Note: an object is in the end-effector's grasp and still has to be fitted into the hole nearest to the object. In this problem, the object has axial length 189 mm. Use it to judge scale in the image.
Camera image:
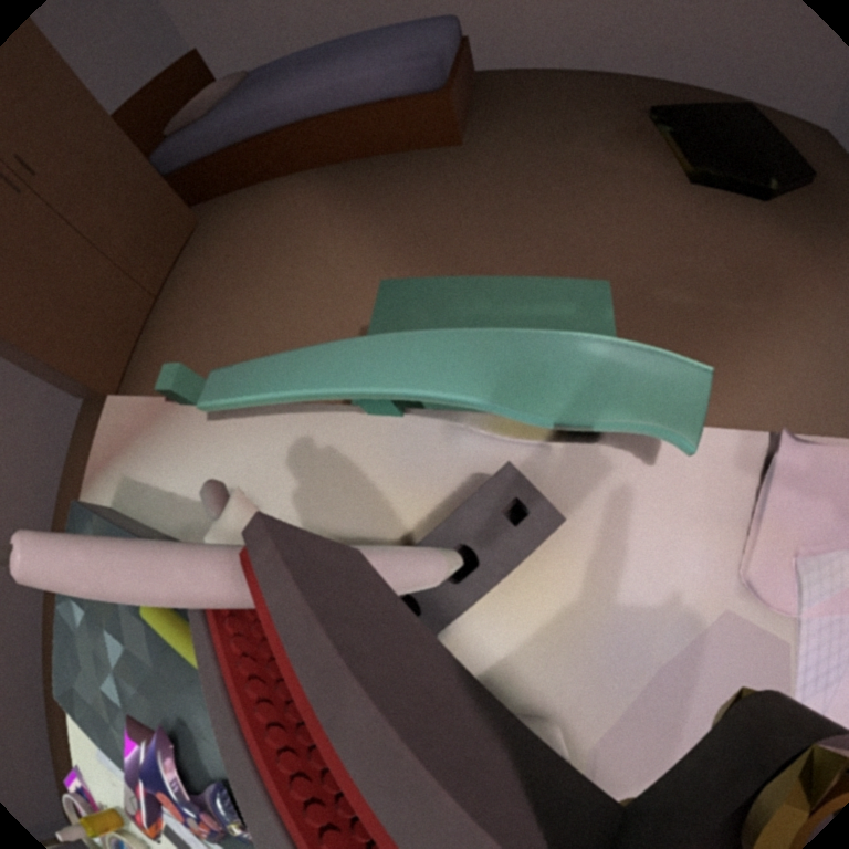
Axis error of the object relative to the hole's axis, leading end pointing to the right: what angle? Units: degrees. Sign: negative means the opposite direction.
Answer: 10

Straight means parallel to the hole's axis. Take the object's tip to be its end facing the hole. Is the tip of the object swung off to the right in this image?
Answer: Yes.

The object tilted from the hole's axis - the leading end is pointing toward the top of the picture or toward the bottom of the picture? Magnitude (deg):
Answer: Up, 2 degrees

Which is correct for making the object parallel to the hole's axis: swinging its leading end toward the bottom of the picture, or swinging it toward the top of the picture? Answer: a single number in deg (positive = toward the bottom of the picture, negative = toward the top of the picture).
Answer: 2

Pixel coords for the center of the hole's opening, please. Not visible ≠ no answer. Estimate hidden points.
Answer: (458, 563)

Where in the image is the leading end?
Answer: (452, 564)

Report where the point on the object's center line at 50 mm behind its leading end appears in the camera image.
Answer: (390, 571)

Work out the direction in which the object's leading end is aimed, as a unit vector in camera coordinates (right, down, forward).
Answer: [0.40, 0.29, 0.87]

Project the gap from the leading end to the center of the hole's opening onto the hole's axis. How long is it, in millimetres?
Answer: Can't tell exactly from nearly end-on: roughly 7 to 24 mm. A side view would settle it.

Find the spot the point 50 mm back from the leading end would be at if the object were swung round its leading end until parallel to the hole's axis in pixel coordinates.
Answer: (422, 567)

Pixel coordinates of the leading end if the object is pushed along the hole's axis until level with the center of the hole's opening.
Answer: (457, 564)
